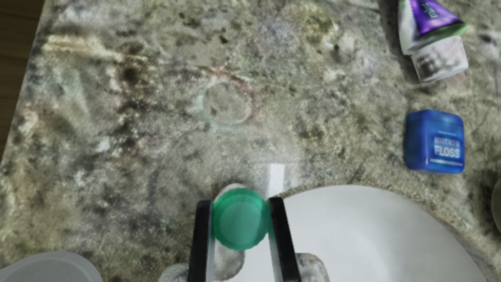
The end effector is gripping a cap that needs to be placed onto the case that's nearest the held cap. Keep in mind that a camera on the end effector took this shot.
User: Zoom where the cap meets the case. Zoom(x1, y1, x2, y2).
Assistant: zoom(200, 150, 300, 250)
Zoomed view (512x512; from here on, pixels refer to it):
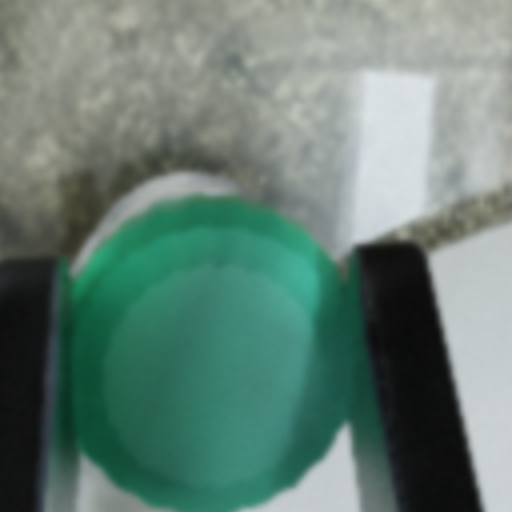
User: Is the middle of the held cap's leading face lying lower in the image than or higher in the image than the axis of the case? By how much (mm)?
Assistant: lower, 0.2 mm
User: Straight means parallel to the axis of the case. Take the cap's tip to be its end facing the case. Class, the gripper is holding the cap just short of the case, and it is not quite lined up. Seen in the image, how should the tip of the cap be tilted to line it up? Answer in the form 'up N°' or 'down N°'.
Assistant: down 7°
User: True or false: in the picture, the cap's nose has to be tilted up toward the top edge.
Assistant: False
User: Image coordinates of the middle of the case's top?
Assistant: [194, 291]
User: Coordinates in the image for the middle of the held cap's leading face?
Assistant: [208, 339]
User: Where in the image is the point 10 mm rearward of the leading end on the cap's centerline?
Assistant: [213, 375]
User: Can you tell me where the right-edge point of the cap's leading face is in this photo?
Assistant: [353, 336]
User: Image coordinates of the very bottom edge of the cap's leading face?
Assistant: [206, 488]
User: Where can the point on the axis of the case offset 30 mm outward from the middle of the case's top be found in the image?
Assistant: [211, 346]
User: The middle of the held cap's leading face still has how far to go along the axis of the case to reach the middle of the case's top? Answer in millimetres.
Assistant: Hard to tell from nearly end-on: about 15 to 30 mm. A side view would help.
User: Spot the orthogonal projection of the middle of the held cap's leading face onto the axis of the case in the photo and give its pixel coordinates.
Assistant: [208, 337]
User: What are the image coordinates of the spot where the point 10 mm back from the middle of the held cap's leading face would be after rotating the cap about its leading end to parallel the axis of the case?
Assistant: [215, 363]
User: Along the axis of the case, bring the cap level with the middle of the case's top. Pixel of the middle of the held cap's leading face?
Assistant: [193, 292]
